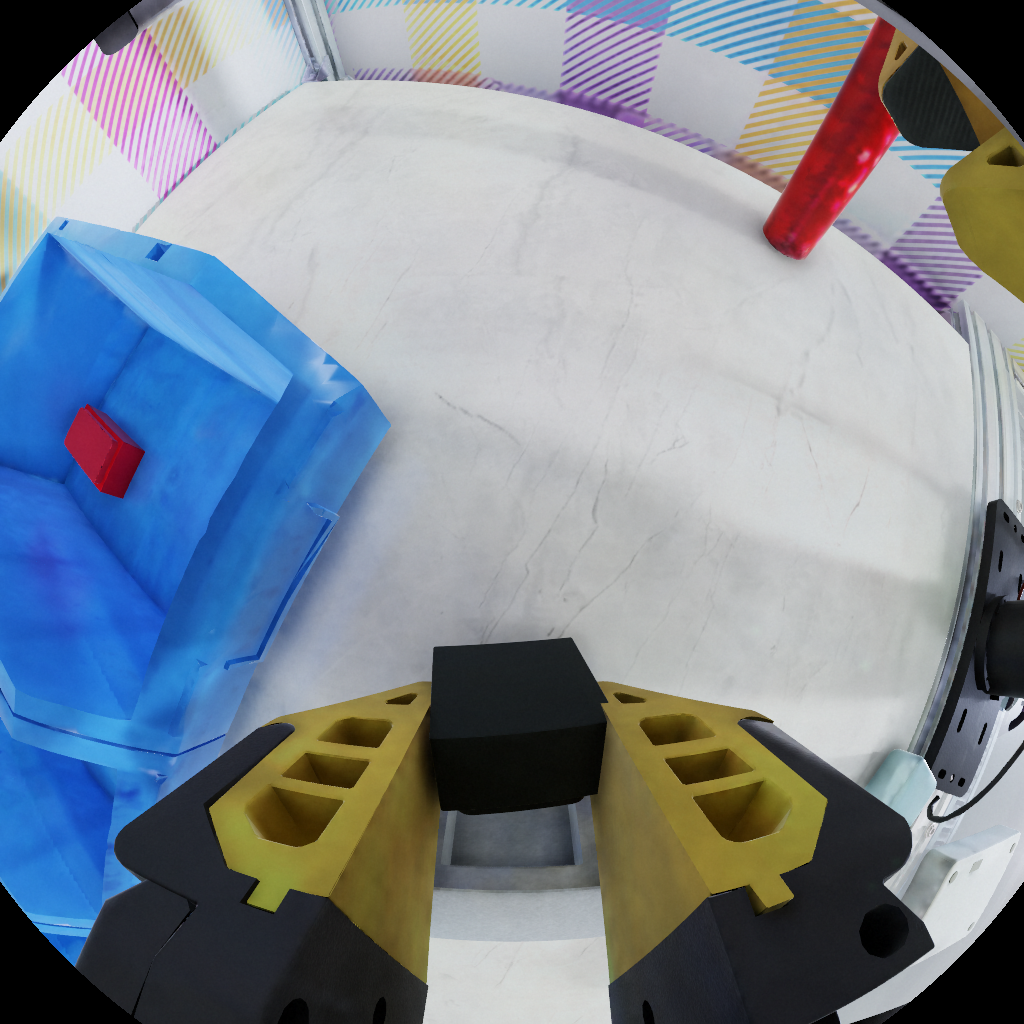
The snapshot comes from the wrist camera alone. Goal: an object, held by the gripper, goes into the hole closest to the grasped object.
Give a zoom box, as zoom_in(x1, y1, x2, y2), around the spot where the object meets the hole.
zoom_in(340, 630, 700, 990)
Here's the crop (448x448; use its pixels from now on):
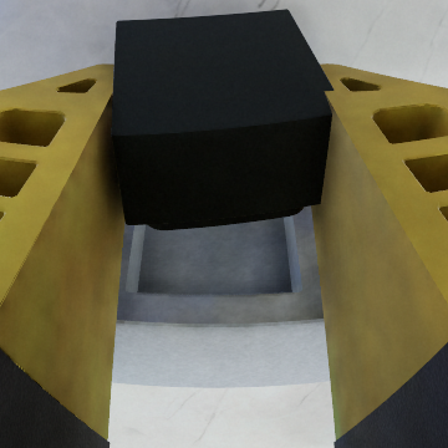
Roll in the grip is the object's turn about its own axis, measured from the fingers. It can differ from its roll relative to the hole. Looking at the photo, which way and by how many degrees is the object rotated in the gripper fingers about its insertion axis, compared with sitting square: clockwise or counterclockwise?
counterclockwise, 8°
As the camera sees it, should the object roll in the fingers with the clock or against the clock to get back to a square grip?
with the clock
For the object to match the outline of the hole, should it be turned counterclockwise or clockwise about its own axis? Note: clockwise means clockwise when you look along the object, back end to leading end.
clockwise
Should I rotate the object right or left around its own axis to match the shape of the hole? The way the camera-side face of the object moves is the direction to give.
left
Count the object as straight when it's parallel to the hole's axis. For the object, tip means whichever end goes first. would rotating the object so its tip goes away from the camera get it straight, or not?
yes
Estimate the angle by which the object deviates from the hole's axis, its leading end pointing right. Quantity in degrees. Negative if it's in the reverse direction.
0
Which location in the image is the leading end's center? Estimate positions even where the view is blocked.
(216, 171)
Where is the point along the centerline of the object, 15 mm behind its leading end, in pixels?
(216, 109)
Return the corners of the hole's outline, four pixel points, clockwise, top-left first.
(142, 172), (286, 171), (302, 291), (124, 291)
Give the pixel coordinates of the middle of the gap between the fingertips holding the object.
(217, 89)
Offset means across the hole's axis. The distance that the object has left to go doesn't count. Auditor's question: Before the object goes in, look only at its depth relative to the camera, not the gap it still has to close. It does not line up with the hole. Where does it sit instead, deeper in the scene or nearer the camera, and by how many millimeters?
Nearer the camera, 1.9 mm
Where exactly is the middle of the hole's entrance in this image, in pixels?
(214, 229)
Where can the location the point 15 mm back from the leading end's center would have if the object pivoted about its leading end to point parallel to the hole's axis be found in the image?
(215, 112)
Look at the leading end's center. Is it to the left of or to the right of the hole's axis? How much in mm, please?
0.7 mm right
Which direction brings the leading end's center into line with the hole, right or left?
left
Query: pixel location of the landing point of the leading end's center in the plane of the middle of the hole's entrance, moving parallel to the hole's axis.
(217, 236)
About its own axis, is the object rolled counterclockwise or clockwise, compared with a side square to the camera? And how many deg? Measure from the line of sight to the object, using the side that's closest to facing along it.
8° counterclockwise
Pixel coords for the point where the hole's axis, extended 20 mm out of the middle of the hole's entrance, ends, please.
(212, 169)
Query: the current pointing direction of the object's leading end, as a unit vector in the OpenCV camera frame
[0.01, 0.98, 0.20]
